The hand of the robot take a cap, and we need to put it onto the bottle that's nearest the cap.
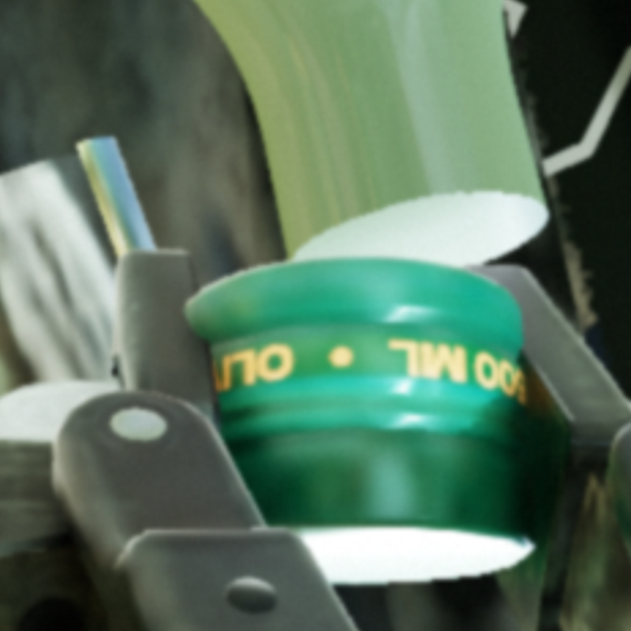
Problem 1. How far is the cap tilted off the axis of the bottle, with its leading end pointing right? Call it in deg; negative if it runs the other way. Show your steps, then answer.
Leading end at [347, 307]
20 mm back along its center line: [354, 521]
If it were straight, that would be at [392, 519]
The difference has a component of 37.7 px left
At about 11.39 px/mm, that's 37.7 / 11.39 = 3.3 mm
Its rear end leans asin(3.3 / 20) = 9° that way, so its leading end points right
Answer: 9
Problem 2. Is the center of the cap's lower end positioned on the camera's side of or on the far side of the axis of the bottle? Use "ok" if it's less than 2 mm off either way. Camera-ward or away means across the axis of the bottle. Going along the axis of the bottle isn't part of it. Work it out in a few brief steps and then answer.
Leading end at [347, 307], bottle at [417, 243]
Gap along the axis ≈ 7.2 mm
Pushed straight on, it lands at [331, 235]
Its miss has a component of 26.0 px towards the camera
Scale that way ≈ 3.27 px/mm
Offset = 26.0 / 3.27 = 8.0 mm
Answer: Camera's side
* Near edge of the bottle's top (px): [411, 200]
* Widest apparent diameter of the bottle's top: 265 px
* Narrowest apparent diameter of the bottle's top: 79 px
